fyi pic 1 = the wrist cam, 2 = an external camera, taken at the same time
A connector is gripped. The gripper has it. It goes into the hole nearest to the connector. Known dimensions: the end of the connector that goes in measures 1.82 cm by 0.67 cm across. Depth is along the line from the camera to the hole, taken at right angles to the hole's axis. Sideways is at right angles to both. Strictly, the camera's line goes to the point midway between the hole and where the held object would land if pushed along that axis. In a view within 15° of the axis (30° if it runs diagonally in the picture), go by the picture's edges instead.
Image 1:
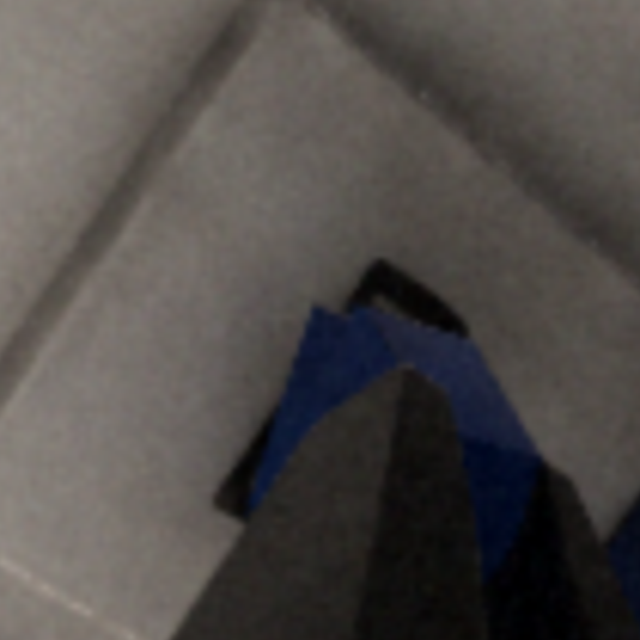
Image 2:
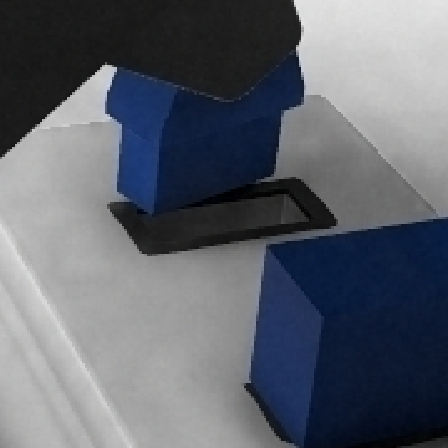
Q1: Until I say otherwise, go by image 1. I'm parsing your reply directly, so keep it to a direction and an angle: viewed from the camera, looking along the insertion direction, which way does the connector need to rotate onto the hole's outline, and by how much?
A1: clockwise 17.5°

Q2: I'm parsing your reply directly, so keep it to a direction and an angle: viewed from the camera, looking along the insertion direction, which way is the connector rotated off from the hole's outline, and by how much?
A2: counterclockwise 17.5°

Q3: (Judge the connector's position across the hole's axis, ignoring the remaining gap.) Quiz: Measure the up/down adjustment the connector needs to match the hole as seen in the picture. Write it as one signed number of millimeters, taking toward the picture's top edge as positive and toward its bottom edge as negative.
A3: +2 mm

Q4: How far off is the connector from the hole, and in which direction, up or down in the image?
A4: 2 mm down

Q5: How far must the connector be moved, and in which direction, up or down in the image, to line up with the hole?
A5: 2 mm up

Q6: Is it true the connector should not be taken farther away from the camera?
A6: No

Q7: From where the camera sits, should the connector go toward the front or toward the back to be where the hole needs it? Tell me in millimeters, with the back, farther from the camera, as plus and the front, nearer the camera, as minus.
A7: +4 mm
